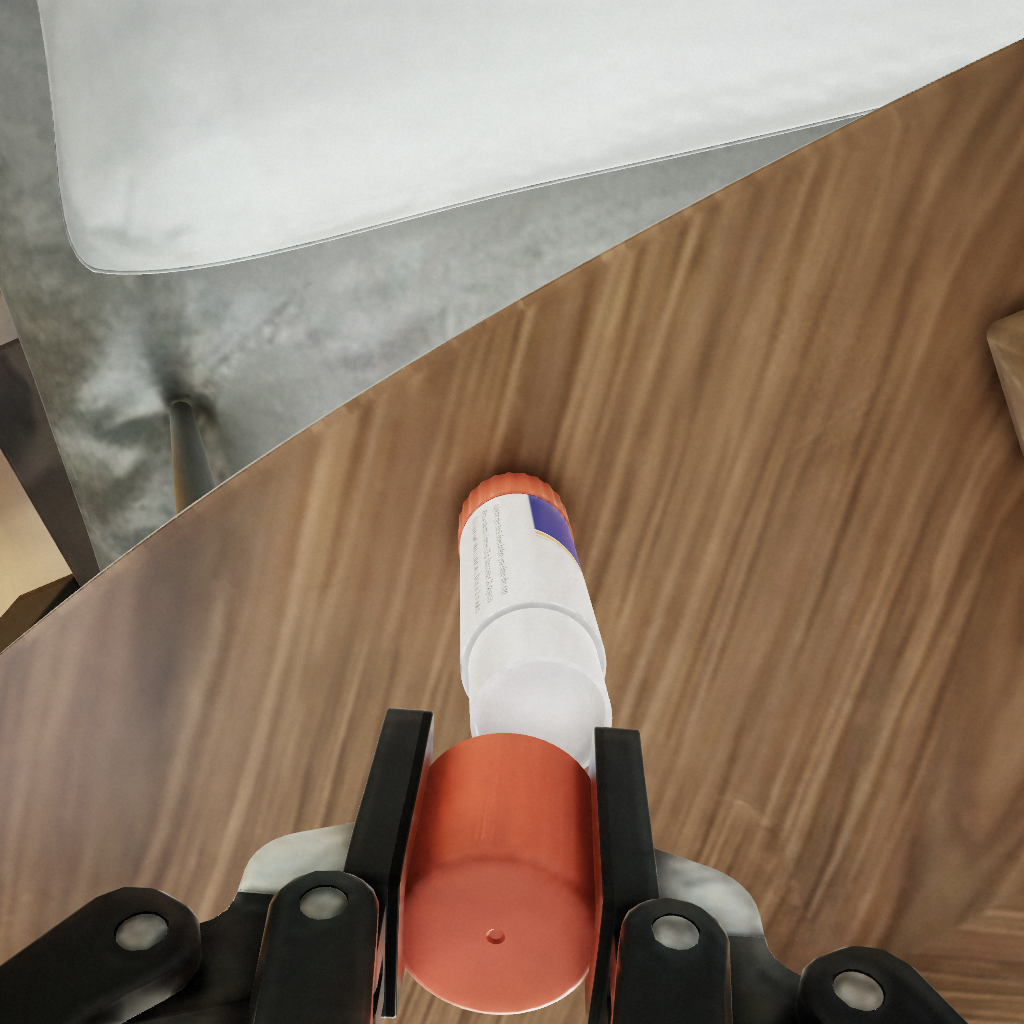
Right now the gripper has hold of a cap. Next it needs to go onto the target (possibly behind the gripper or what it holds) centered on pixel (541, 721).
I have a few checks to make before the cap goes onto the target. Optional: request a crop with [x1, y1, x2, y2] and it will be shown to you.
[230, 524, 730, 1024]
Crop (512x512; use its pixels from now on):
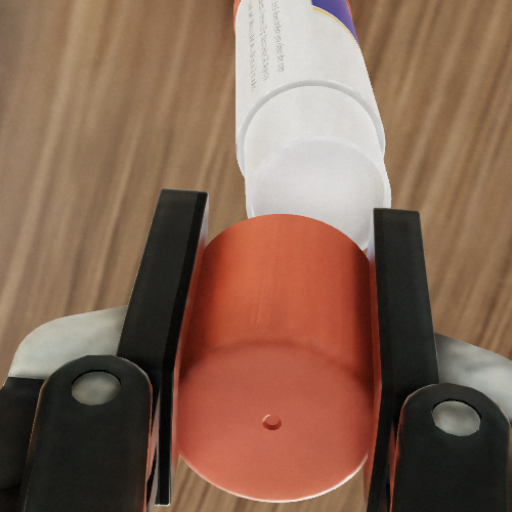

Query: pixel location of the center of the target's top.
(318, 202)

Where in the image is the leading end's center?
(284, 292)

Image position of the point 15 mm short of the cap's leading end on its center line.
(277, 363)

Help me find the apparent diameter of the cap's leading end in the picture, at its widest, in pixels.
187

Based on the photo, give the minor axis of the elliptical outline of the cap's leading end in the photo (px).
154

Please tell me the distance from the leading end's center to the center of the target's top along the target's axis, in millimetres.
19.0

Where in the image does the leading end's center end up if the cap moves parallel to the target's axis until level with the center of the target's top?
(279, 224)

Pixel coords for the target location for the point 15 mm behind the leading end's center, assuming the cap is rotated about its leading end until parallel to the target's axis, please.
(289, 358)

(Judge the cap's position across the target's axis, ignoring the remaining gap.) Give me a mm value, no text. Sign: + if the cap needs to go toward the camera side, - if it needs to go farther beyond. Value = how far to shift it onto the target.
3.2

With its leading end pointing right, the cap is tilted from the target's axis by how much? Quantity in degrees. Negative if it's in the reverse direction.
6.4

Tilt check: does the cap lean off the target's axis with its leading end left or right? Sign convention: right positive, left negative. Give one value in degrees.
6.4

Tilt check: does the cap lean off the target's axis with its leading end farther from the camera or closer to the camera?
closer

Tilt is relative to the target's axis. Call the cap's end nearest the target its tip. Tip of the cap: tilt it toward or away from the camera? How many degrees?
Away, 2.4°

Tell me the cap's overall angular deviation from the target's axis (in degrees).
6.8
